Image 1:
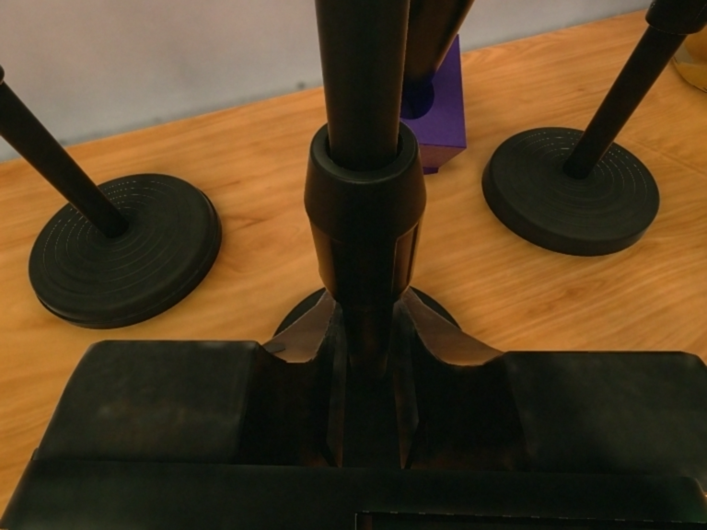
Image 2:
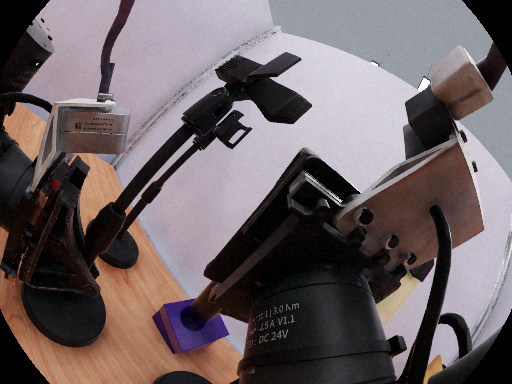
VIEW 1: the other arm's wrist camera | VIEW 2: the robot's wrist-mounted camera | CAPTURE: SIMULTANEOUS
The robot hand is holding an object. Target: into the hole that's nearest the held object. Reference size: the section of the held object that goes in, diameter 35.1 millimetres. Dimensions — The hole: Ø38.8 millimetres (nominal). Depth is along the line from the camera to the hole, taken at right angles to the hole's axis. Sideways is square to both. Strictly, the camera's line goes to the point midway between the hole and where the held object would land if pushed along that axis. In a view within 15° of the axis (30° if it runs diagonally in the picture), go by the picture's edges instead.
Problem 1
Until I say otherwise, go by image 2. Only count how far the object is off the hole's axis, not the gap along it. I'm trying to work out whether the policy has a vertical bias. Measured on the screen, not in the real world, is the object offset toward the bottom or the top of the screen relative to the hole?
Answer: Top
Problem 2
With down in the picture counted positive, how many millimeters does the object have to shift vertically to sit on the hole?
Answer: 8 mm
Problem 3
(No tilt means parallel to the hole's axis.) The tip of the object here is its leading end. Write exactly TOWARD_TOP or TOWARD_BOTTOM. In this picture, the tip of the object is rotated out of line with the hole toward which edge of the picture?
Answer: TOWARD_BOTTOM
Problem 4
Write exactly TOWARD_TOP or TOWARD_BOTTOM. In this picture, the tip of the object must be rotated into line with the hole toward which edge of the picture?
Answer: TOWARD_TOP
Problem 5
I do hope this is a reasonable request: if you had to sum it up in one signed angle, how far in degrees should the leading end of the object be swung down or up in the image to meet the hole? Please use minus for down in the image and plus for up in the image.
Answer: +9°
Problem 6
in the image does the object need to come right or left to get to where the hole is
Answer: left
